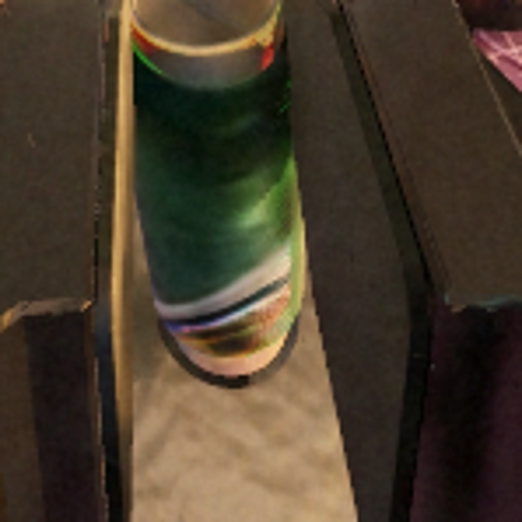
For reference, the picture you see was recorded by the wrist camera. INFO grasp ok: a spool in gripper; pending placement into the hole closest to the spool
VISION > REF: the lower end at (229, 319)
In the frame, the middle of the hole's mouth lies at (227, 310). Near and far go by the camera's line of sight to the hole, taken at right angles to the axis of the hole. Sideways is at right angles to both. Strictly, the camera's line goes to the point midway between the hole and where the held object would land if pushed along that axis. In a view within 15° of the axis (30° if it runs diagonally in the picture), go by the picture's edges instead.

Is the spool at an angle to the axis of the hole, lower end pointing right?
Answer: yes
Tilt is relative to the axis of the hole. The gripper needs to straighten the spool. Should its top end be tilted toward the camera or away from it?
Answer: toward
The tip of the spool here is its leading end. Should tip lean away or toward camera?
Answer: away
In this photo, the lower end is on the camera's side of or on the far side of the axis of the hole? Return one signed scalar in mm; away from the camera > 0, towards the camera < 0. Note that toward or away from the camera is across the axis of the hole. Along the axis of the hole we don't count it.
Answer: -4.3
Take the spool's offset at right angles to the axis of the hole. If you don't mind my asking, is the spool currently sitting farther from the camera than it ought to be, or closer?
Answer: closer
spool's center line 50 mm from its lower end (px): (206, 36)
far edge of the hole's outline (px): (262, 250)
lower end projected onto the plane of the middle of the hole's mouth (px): (214, 343)
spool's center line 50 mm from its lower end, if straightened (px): (336, 142)
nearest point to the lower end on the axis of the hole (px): (242, 284)
